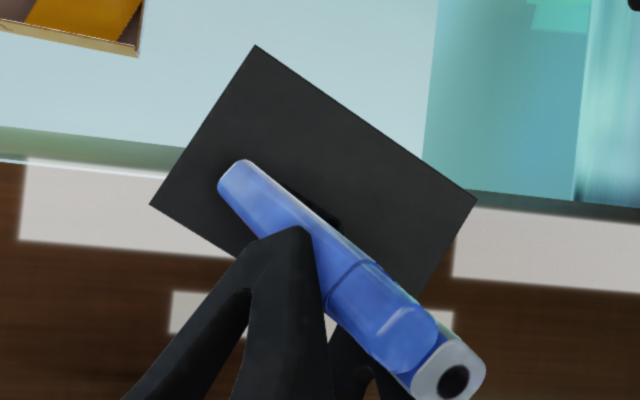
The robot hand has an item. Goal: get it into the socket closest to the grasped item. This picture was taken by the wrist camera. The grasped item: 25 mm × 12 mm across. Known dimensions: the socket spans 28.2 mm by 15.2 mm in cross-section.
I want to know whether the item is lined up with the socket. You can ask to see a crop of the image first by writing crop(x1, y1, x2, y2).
crop(100, 10, 490, 400)
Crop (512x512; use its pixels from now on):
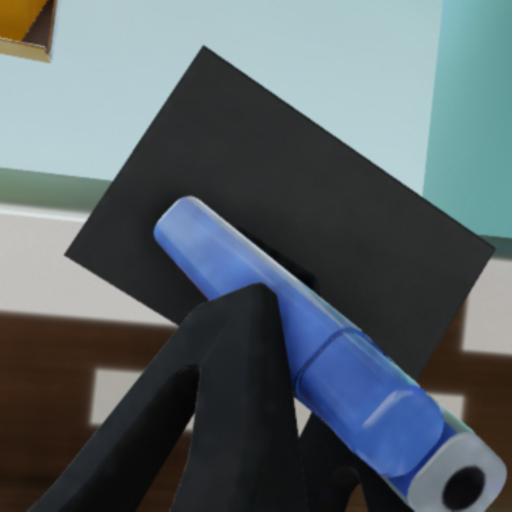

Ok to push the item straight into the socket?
No. Swing the item's rear end 13.6° left and 17.1° toward the top of the picture, pivoting on its leading end. Turn it 9.3° counterclockwise, as seen from its rear end. Move the item 12.4 mm right and 7.1 mm toward the bottom of the picture. Then push it straight in.

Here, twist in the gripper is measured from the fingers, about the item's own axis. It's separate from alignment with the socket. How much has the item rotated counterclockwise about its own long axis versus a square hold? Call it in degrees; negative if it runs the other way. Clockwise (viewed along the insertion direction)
-1.5

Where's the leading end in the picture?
(208, 248)

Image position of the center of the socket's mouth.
(259, 279)

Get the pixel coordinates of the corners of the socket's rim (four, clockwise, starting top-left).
(224, 216), (328, 284), (292, 340), (187, 274)

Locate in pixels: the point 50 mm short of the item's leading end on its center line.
(315, 350)

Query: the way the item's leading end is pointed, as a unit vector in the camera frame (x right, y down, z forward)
[-0.41, -0.31, 0.86]

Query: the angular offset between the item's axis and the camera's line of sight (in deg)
26.4°

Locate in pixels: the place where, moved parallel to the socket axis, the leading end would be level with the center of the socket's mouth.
(203, 247)

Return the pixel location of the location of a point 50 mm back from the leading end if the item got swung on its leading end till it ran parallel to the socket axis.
(241, 253)
